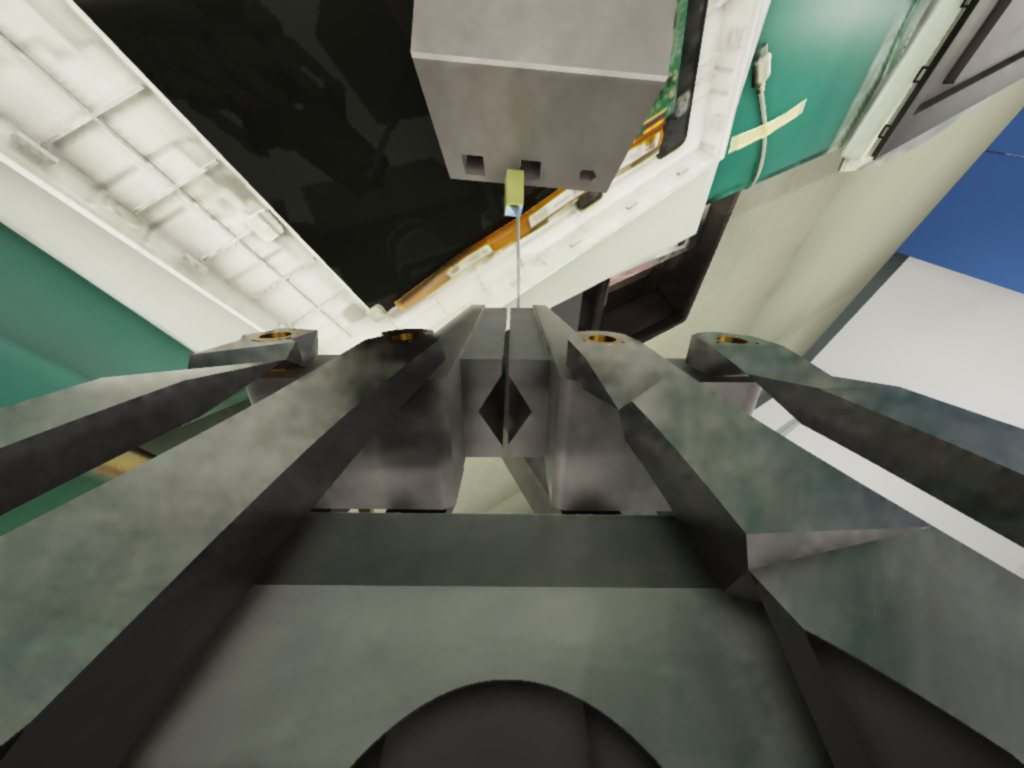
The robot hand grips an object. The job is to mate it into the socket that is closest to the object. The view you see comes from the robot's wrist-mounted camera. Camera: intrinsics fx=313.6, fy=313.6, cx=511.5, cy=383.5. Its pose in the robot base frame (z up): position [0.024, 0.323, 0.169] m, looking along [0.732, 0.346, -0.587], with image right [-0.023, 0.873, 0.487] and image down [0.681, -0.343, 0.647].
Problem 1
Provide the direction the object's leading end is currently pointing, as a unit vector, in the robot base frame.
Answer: [-0.72, 0.33, -0.61]

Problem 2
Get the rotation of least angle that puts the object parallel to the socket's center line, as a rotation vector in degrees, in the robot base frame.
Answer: [3, 1, -3]

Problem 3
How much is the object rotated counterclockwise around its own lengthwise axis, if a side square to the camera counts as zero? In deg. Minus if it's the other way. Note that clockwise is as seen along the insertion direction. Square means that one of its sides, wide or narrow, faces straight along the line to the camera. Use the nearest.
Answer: -6

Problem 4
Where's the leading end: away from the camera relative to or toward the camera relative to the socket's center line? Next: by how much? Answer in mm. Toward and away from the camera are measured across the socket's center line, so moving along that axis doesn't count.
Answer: 0 mm

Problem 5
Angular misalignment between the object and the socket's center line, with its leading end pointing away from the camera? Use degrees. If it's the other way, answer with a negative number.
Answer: -1

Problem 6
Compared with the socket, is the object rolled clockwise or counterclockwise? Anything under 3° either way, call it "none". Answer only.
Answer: Clockwise

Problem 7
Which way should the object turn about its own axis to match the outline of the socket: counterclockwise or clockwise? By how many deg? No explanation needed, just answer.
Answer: 6° counterclockwise

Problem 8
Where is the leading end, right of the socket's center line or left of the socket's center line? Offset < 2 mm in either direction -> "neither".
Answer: Left
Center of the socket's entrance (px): [530, 170]
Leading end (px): [514, 176]
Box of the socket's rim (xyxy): [519, 159, 541, 180]
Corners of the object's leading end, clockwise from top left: [507, 167], [524, 168], [520, 184], [504, 183]
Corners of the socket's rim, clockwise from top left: [520, 159], [541, 161], [539, 180], [519, 179]
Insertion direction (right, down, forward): [0.09, -1.00, -0.04]
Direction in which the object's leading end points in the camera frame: [0.01, -1.00, -0.05]
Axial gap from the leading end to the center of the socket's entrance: 2 mm
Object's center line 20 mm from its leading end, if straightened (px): [508, 237]
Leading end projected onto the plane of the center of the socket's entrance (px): [514, 169]
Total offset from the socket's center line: 5 mm
